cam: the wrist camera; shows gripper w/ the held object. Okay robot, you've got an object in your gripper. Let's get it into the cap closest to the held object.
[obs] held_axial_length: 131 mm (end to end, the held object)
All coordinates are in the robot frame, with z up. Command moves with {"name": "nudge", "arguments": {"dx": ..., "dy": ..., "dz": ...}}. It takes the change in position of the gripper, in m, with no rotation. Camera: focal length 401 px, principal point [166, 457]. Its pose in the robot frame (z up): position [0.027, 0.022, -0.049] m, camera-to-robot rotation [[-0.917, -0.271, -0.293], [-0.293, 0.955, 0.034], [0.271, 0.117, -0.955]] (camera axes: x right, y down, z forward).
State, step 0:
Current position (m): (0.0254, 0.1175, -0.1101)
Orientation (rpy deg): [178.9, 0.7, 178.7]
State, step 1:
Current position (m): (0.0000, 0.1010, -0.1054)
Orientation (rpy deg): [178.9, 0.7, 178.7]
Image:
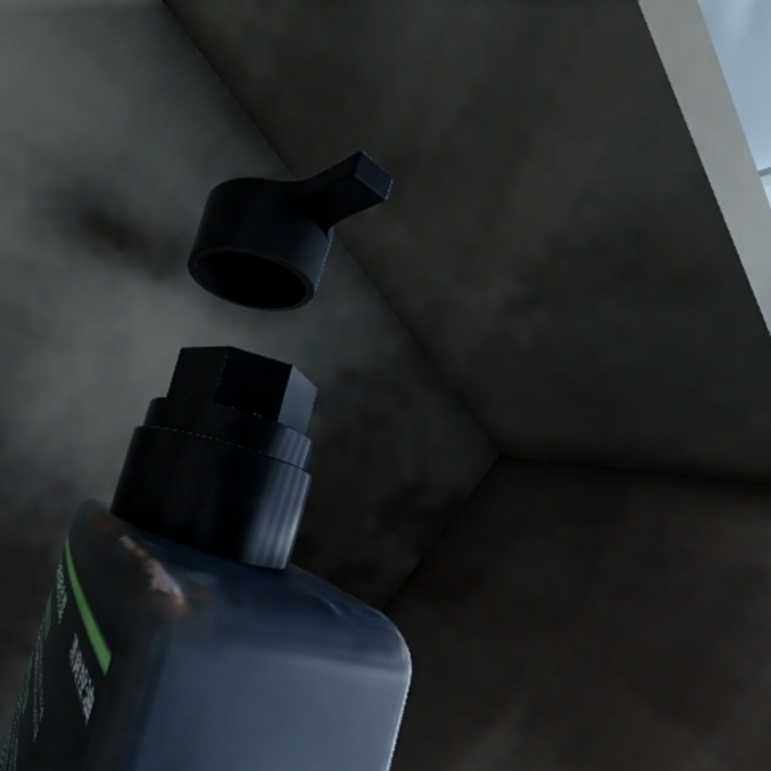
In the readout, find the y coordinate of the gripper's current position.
0.1010

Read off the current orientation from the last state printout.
[178.9, 0.7, 178.7]

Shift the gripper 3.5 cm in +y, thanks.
{"name": "nudge", "arguments": {"dx": 0.0000, "dy": 0.0350, "dz": 0.0000}}

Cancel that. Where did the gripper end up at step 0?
(0.0254, 0.1175, -0.1101)

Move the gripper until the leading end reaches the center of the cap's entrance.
{"name": "nudge", "arguments": {"dx": -0.0055, "dy": -0.0266, "dz": -0.0249}}
